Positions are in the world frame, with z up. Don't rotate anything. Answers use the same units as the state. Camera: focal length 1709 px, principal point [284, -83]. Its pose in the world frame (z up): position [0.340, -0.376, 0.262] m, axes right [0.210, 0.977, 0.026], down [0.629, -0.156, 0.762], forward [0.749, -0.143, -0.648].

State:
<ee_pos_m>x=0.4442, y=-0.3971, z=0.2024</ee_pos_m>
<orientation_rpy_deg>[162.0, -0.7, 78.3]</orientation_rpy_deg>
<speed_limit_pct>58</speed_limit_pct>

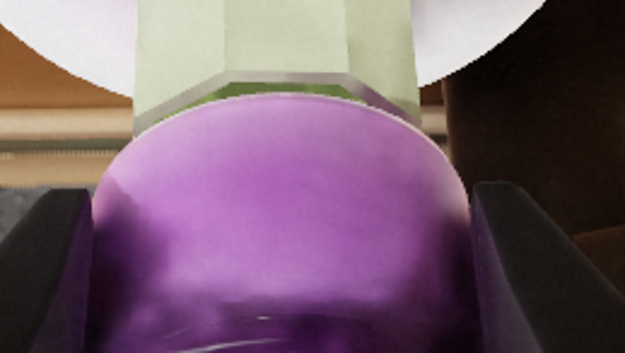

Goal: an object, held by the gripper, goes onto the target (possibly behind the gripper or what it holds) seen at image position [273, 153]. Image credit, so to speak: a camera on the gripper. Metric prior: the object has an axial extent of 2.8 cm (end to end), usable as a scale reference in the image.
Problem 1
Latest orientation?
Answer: [162.0, -0.7, 78.3]
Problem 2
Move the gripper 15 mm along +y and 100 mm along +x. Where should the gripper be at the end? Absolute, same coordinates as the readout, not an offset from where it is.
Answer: x=0.5442, y=-0.3821, z=0.2024
